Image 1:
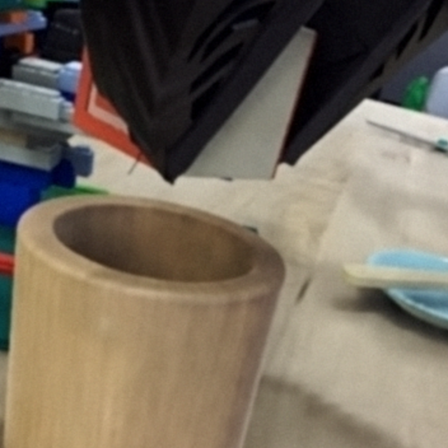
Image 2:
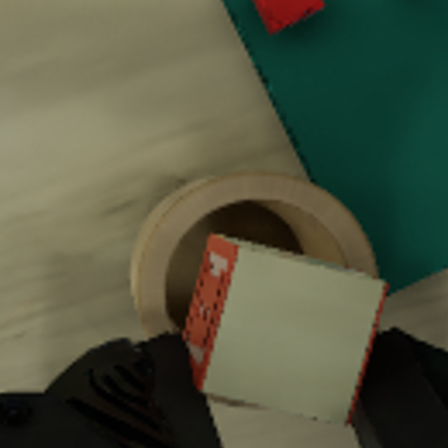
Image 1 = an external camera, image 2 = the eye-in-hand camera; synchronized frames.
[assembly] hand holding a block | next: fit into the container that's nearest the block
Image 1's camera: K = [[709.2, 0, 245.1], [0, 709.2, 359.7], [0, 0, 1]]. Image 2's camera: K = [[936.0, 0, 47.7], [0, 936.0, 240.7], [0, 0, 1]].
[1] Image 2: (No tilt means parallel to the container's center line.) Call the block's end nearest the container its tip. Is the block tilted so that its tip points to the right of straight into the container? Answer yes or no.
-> no

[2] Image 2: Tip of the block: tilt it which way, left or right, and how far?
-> 4° to the right

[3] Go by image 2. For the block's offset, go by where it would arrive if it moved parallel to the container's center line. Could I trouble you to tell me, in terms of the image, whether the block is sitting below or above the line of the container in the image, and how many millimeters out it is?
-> Below, 2.7 mm

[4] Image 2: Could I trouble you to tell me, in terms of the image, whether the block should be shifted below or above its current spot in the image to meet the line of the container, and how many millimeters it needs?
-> Above, 2.7 mm

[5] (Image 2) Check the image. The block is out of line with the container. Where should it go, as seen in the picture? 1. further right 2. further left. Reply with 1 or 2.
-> 1

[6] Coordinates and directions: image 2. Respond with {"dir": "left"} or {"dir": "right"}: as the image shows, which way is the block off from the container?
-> {"dir": "left"}

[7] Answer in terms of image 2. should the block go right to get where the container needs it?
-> yes

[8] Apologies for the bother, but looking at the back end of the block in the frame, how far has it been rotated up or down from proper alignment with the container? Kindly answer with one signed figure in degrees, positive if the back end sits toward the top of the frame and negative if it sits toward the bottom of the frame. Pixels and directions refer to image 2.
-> -3°

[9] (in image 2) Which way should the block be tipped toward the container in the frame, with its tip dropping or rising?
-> dropping
